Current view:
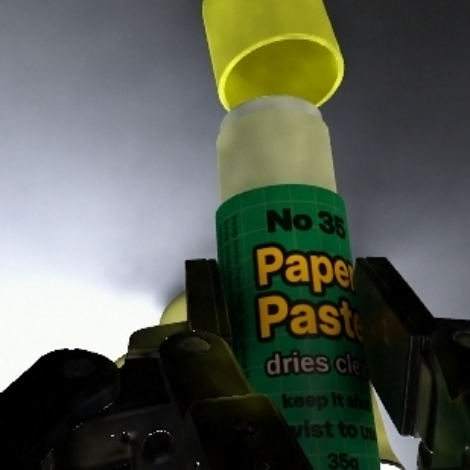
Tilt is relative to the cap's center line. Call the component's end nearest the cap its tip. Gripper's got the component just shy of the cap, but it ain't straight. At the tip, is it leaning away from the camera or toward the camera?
Toward
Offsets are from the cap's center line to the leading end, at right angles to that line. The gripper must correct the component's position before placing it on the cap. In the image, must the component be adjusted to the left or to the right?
To the right
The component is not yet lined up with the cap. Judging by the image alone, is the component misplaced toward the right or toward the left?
Toward the left
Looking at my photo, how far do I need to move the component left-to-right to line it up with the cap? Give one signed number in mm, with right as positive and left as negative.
+5 mm
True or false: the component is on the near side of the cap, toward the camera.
False
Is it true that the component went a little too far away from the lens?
Yes
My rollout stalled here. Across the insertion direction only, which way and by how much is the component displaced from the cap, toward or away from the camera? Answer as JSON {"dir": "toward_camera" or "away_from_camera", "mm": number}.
{"dir": "away_from_camera", "mm": 7}
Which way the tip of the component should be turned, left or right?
It should be turned to the left.
